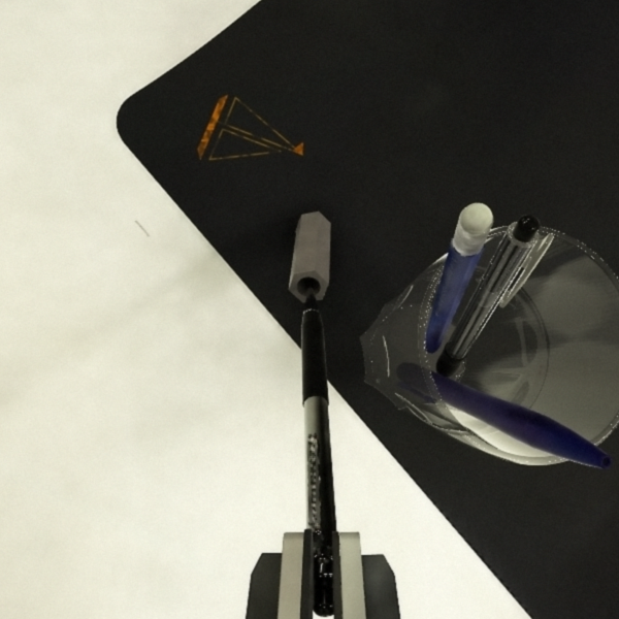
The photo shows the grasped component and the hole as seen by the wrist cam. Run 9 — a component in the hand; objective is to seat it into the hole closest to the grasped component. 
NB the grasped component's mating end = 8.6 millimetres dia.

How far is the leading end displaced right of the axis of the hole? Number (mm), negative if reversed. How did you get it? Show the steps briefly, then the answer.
Leading end at (310, 289), hole at (308, 286)
Gap along the axis ≈ 4.8 mm
Pushed straight in, it lands at (310, 283)
Its miss has a component of 2.1 px right
Scale that way ≈ 2.28 px/mm
Offset = 2.1 / 2.28 = 0.9 mm
Answer: +0.9
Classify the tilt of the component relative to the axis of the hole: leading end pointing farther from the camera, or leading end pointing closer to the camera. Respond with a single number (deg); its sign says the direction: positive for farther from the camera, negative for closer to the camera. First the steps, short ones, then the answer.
If it were straight, the component would be seen about 34° from end-on
It's seen about 34° from end-on
Its tail end leans 34 - 34 = 0°
Answer: 0
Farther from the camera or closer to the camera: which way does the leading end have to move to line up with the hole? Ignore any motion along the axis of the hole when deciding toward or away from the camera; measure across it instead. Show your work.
Leading end at (310, 289), hole at (308, 286)
Gap along the axis ≈ 4.8 mm
Pushed straight in, it lands at (310, 283)
Its miss has a component of 4.1 px closer to the camera
Scale that way ≈ 1.9 px/mm
Offset = 4.1 / 1.9 = 2.2 mm
Answer: farther
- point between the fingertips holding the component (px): (322, 553)
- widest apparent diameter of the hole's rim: 24 px
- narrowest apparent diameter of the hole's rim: 20 px
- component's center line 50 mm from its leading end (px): (314, 367)
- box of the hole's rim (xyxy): [296, 276, 320, 296]
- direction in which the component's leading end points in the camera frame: [-0.03, -0.56, 0.83]
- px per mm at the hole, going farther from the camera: 1.9
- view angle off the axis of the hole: 34°
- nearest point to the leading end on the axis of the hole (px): (308, 293)
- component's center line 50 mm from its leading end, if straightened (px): (304, 368)
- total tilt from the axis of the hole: 4°
